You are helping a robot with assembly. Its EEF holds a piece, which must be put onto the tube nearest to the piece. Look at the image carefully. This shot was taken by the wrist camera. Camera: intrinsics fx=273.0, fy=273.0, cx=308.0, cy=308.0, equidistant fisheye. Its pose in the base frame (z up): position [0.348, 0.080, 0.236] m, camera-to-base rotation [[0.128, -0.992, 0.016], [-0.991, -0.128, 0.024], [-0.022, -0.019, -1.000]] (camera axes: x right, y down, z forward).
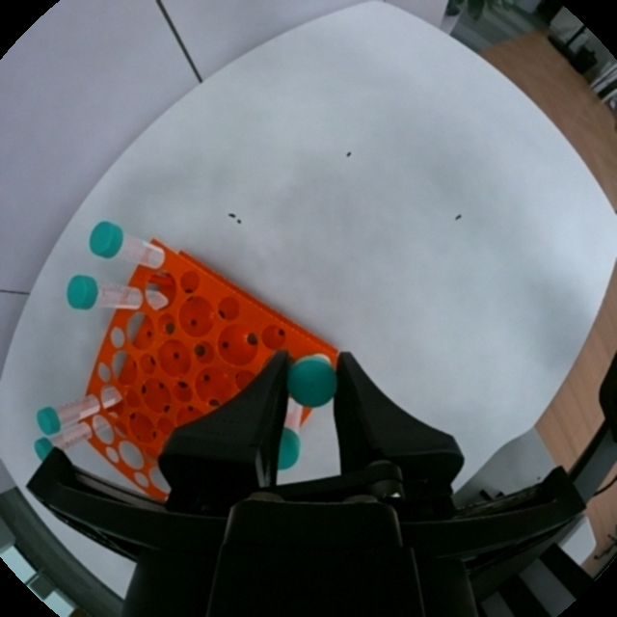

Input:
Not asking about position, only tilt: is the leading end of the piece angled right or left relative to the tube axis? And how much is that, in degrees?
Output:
Left, 1°
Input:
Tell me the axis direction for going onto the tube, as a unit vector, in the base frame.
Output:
[0.00, 0.00, -1.00]
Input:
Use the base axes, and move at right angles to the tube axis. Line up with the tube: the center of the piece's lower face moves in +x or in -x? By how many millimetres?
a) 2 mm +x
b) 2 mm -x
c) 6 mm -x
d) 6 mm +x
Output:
c
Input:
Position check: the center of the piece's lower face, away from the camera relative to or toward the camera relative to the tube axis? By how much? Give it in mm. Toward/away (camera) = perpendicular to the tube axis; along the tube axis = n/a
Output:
Toward, 6 mm
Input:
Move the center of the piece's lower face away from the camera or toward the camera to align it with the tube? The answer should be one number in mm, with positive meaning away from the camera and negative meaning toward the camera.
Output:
6
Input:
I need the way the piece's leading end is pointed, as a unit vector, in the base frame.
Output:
[-0.02, 0.01, -1.00]
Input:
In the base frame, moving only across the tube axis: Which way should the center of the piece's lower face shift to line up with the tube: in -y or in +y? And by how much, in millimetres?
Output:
-y, 4 mm
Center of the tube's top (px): (320, 392)
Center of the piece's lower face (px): (312, 379)
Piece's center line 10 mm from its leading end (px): (312, 384)
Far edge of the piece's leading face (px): (312, 402)
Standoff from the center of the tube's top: 0 mm
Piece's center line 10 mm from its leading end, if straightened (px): (312, 385)
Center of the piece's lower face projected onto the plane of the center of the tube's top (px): (312, 379)
